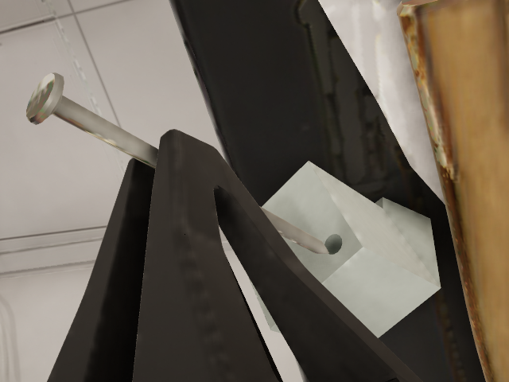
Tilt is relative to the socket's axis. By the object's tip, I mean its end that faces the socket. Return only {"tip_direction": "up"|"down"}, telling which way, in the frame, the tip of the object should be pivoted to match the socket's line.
{"tip_direction": "up"}
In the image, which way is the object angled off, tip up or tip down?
Tip down
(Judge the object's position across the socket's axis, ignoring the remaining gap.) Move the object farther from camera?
Yes
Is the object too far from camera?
No
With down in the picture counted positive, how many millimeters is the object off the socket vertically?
2.8 mm
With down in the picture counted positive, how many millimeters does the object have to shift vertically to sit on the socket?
-2.8 mm
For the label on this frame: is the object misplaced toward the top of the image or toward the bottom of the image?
Bottom
